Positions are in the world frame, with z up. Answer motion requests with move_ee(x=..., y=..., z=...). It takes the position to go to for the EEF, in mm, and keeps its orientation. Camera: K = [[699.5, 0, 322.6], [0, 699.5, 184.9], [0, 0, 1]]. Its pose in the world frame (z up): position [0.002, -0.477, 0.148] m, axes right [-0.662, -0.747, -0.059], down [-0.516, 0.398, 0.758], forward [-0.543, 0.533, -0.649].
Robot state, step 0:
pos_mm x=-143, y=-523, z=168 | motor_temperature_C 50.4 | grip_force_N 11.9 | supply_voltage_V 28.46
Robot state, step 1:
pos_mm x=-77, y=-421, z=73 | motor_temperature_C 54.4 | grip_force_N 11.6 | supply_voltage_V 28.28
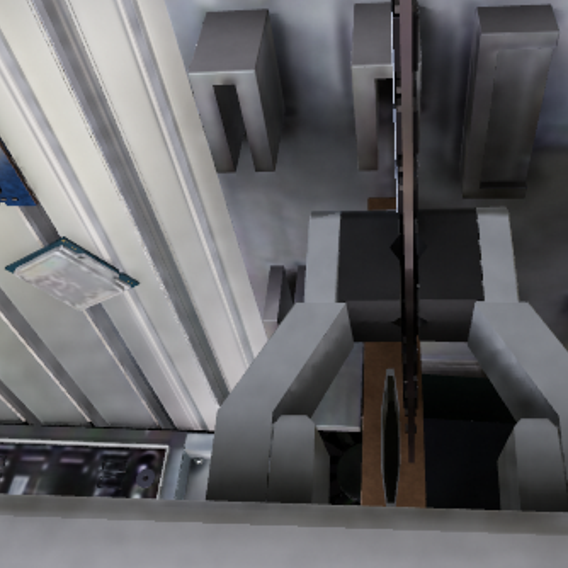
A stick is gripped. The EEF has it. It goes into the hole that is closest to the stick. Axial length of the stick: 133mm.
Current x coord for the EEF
-77 mm
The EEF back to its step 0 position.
move_ee(x=-143, y=-523, z=168)
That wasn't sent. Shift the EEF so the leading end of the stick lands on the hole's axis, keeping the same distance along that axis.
move_ee(x=-74, y=-417, z=80)
